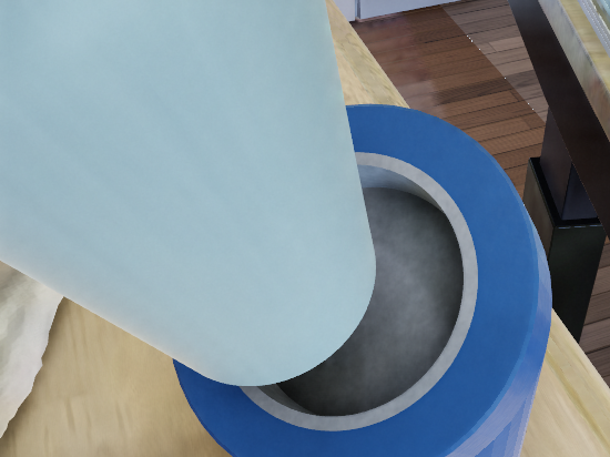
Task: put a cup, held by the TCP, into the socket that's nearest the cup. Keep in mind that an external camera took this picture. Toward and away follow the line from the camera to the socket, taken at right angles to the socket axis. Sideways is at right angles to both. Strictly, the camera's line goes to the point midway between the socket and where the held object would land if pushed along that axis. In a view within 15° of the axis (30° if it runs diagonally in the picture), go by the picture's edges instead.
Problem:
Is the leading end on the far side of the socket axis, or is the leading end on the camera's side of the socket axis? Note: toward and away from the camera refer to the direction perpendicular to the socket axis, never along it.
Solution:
far side
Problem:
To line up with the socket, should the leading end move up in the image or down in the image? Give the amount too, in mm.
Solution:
up, 8 mm
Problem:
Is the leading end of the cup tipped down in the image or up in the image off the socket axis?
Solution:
down
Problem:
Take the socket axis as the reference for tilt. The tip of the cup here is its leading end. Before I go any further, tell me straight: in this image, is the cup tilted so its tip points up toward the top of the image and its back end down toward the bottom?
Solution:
No
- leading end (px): [268, 283]
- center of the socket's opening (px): [336, 285]
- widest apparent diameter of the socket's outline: 259 px
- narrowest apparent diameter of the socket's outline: 231 px
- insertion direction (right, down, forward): [0.35, 0.26, 0.90]
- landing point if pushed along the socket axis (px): [281, 290]
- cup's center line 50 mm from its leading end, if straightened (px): [152, 221]
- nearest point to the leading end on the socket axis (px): [325, 278]
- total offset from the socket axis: 15 mm
